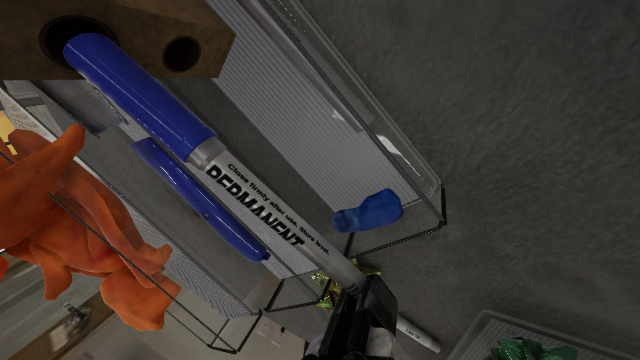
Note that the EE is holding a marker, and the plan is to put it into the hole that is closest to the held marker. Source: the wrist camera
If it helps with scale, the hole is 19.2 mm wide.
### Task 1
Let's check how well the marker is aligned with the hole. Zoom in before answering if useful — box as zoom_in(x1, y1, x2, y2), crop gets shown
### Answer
zoom_in(0, 0, 260, 260)
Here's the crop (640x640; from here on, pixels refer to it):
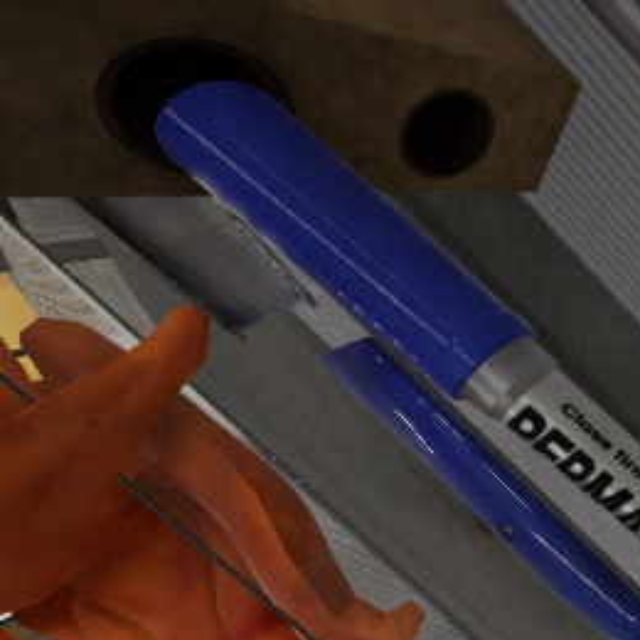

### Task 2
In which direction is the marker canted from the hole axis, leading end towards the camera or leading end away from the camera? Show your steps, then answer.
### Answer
If it were straight, the marker would be seen about 45° from end-on
It's seen about 54° from end-on
Its back end leans 54 - 45 = 9° away from the camera, so its leading end points towards the camera
Answer: Towards

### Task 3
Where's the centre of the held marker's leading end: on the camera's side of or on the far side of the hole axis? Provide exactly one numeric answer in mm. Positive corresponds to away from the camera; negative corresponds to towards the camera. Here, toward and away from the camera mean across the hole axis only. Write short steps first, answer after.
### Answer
Leading end at (222, 126), hole at (208, 113)
Gap along the axis ≈ 4.7 mm
Pushed straight in, it lands at (195, 100)
Its miss has a component of 18.0 px towards the camera
Scale that way ≈ 8.16 px/mm
Offset = 18.0 / 8.16 = 2.2 mm
Answer: -2.2
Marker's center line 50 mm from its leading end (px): (511, 378)
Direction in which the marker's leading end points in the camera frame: [-0.68, -0.69, -0.26]
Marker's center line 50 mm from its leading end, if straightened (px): (489, 377)
